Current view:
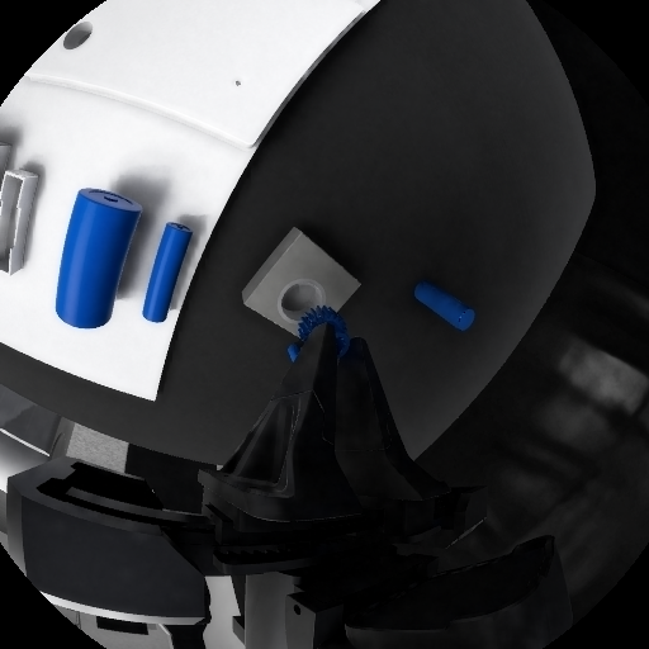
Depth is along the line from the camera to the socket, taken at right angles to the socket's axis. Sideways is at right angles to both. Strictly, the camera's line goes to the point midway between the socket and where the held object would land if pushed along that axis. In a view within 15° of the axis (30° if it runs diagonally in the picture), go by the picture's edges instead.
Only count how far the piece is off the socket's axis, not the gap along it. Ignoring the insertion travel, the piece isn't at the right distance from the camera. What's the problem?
It's too far from the camera.
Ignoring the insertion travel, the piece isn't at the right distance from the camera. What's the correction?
Bring it closer to the camera.
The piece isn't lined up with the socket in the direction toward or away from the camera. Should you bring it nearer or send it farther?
Nearer
